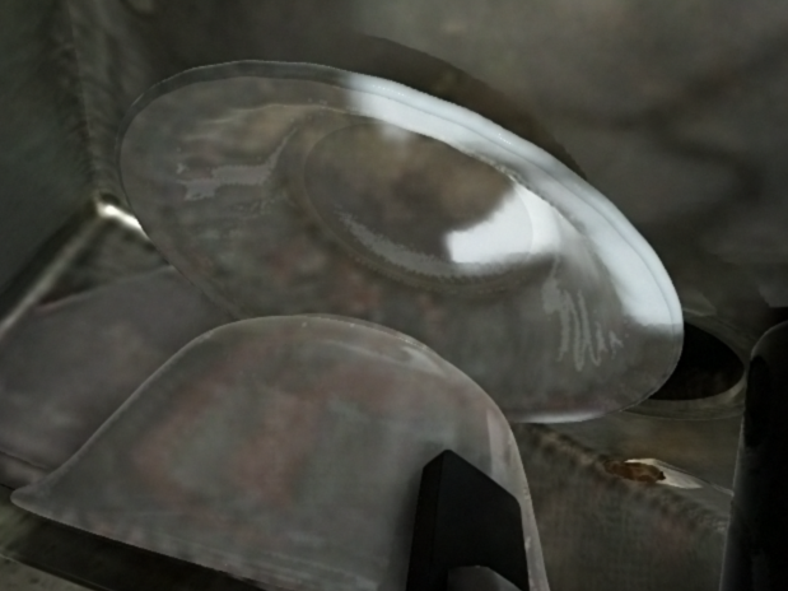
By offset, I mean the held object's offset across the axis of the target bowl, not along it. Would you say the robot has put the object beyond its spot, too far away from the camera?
Yes

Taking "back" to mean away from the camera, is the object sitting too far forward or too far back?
too far back

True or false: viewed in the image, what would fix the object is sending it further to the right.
False

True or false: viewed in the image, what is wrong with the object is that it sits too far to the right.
True

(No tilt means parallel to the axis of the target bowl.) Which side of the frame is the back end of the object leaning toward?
Right

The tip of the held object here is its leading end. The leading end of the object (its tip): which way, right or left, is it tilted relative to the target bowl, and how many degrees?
Left, 7°
